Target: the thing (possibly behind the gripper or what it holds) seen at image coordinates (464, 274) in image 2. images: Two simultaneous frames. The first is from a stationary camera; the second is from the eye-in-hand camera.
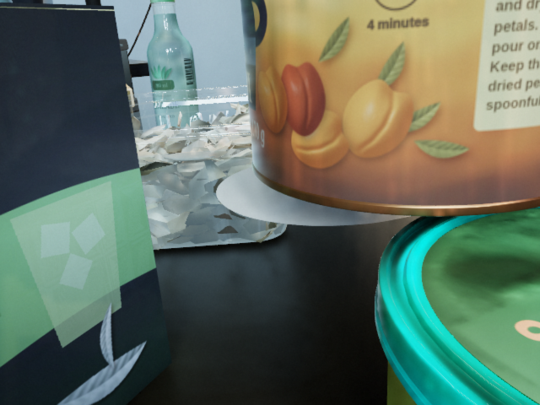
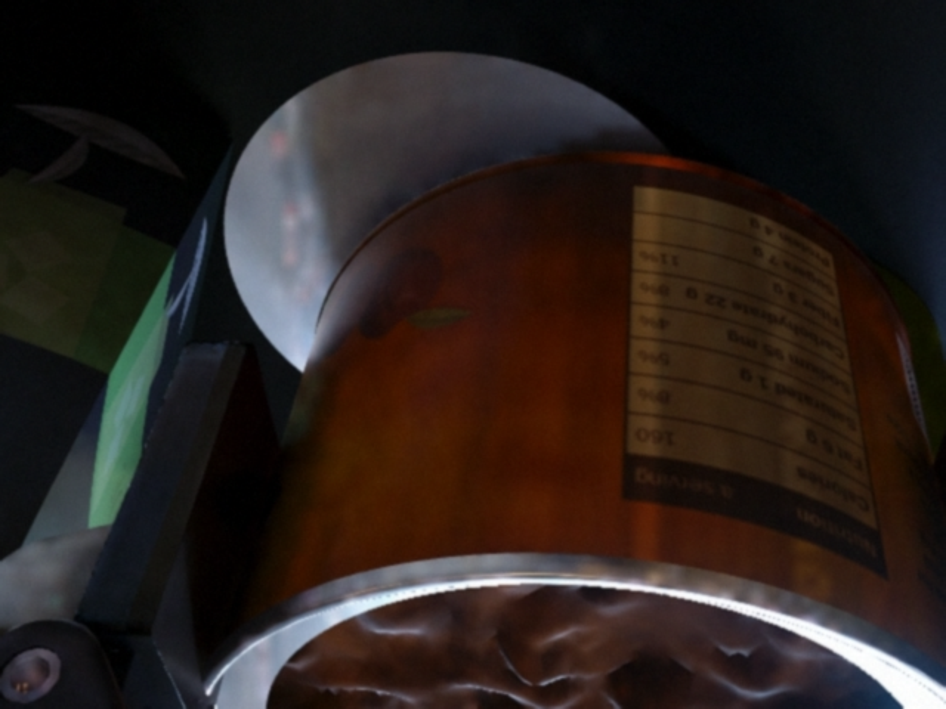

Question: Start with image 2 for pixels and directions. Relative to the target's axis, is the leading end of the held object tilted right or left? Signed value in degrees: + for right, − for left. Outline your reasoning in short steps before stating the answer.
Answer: Leading end at (602, 393)
30 mm back along its center line: (593, 564)
If it were straight, that would be at (592, 562)
The difference has a component of 2.2 px right
At about 7.92 px/mm, that's 2.2 / 7.92 = 0.3 mm
Its tail end leans asin(0.3 / 30) = 1° that way, so its leading end points left
=> -1

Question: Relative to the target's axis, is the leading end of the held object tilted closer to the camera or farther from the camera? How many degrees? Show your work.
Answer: If it were straight, the held object would be seen about 45° from end-on
It's seen about 47° from end-on
Its tail end leans 47 - 45 = 2° farther from the camera, so its leading end points closer to the camera
=> Closer, 2°

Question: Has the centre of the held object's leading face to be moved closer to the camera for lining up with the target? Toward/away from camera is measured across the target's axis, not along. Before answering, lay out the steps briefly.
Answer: Image 2: leading end at (602, 393), target at (464, 274)
Image 1: leading end at (408, 157), target at (331, 181)
Let g be the gap along the axis, d the offset away from image 2's camera, and s the offset to the right in image 2
s ≈ 22.2 mm
In image 2 it looks 13.0 mm out along the axis: 0.65 g + 0.76 d - 0.08 s = 13.0
In image 1 it looks 5.9 mm out along the axis: 0.96 g - 0.29 d - 0.03 s = 5.9
Solving: g = 10.1 mm, d = 10.8 mm
=> Yes

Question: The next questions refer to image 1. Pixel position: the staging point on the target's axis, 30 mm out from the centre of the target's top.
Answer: (329, 82)

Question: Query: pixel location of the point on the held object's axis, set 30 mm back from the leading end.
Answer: (413, 40)

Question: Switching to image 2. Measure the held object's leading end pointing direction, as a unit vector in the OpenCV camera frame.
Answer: [0.12, -0.70, 0.70]

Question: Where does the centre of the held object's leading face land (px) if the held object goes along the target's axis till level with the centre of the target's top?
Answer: (605, 345)

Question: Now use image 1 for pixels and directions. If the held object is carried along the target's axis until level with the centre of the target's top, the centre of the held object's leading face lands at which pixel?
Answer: (407, 193)

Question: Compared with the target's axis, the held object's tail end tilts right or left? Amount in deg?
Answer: 0°
